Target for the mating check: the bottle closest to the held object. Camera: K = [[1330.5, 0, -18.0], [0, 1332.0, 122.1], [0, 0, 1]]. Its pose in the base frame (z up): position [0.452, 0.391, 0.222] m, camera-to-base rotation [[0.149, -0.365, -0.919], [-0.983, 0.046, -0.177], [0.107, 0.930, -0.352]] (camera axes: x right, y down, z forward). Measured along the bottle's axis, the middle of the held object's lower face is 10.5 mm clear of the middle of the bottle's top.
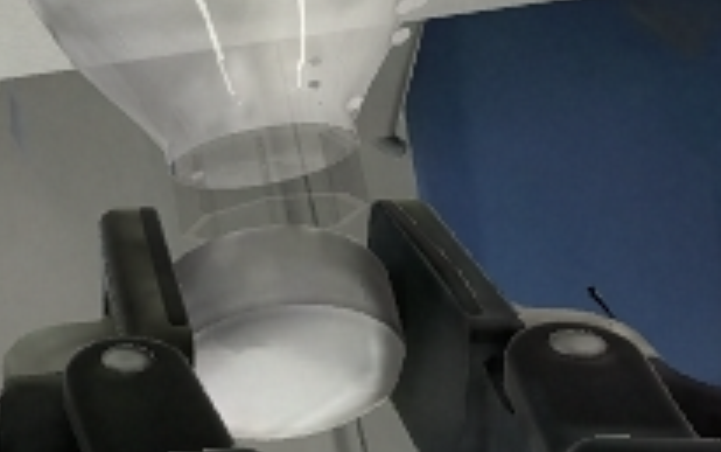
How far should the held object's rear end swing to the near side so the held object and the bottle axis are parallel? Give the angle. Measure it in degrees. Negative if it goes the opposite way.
-23

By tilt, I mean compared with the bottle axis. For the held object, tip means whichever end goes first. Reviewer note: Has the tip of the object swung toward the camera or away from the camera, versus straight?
The tip has swung 23° away from the camera.

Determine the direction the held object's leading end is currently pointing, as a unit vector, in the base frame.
[-0.37, -0.14, -0.92]

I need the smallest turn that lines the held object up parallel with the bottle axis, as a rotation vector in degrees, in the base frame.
[8, -22, 0]

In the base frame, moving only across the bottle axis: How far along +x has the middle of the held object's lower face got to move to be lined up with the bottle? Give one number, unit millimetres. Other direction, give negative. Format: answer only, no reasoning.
-3.5

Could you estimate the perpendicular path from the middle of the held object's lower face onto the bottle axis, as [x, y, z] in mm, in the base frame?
[-3.5, -4.4, 0.0]

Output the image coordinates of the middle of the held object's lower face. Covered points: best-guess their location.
[266, 296]

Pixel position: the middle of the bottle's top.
[274, 221]

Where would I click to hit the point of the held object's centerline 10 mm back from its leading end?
[279, 364]

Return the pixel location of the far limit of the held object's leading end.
[279, 360]

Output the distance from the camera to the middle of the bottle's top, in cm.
17.8 cm

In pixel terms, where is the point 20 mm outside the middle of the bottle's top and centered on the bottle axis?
[304, 374]

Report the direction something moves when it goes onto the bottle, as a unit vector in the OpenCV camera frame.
[-0.11, -0.93, 0.35]

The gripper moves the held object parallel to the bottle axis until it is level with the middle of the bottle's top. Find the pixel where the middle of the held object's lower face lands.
[251, 215]

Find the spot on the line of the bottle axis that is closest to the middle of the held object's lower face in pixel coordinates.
[290, 300]

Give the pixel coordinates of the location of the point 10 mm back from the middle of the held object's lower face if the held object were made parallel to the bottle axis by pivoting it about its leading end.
[281, 376]
